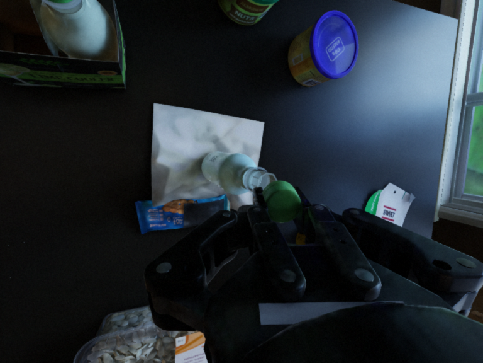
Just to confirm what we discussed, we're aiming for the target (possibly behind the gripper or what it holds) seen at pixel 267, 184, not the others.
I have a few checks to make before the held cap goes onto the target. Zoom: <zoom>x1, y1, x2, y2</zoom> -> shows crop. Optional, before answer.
<zoom>230, 140, 330, 240</zoom>
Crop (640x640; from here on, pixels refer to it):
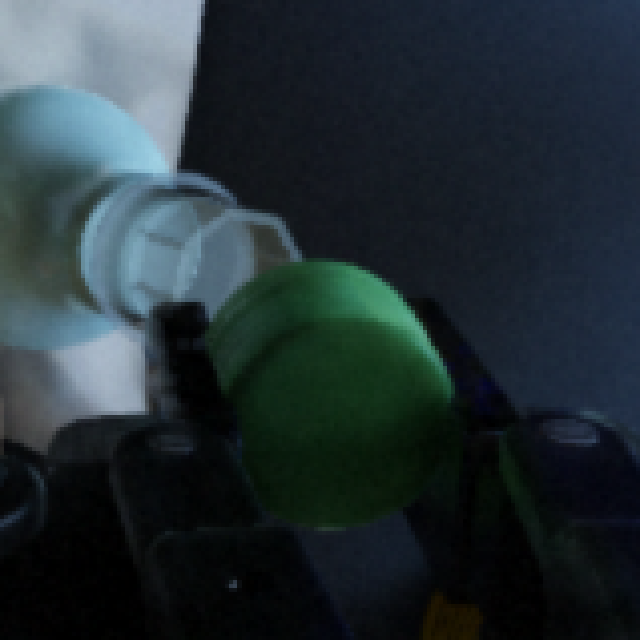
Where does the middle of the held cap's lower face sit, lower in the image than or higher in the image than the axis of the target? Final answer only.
lower
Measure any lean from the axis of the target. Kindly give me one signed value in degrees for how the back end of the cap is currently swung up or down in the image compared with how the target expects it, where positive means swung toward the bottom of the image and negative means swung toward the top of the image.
+17°
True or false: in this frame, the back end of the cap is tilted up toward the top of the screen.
False
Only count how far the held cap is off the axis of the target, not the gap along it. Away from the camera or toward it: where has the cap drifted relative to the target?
Toward it
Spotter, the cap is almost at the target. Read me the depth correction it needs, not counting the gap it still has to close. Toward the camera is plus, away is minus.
-2.9 mm
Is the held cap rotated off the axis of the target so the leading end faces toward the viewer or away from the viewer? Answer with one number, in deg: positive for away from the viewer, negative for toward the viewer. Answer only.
+17
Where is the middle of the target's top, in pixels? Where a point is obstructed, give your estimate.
(240, 283)
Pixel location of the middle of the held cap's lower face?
(309, 364)
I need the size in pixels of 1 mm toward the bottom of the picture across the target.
7.4
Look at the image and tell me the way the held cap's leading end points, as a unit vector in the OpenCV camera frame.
[-0.02, -0.32, 0.95]
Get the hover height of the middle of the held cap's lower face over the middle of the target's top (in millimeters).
25.3
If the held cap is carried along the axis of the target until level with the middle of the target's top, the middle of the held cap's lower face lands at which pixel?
(205, 322)
